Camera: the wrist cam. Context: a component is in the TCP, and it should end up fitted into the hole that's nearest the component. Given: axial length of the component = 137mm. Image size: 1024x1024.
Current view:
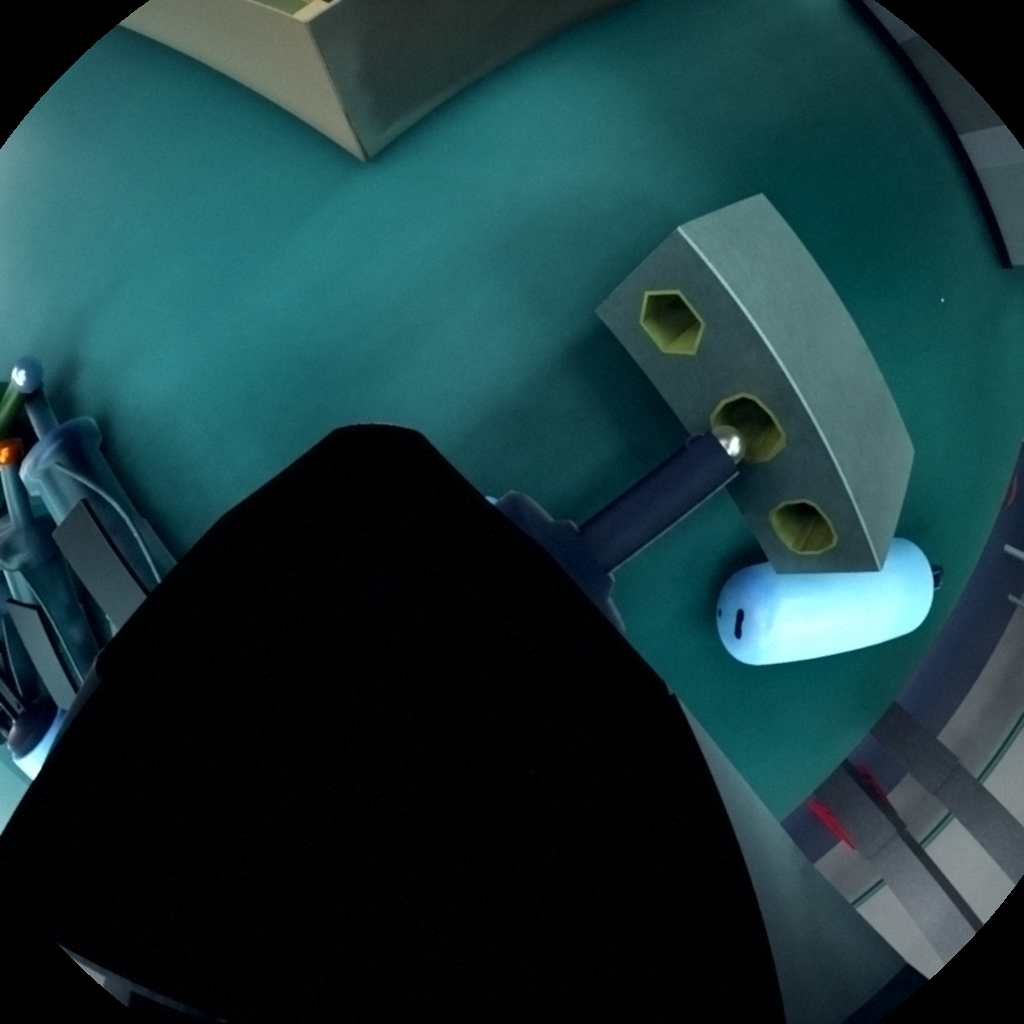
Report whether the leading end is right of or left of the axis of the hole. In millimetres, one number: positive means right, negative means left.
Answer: -0.5
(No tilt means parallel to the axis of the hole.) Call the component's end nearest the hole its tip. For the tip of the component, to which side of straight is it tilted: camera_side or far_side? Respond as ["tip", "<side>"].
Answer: ["tip", "camera_side"]
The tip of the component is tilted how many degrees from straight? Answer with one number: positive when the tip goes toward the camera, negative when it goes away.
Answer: +27.0°
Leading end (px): (740, 433)
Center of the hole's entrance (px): (746, 430)
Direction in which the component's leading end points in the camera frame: [0.77, -0.61, -0.20]
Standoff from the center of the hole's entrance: 2.1 mm
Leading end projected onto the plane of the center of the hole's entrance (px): (745, 427)
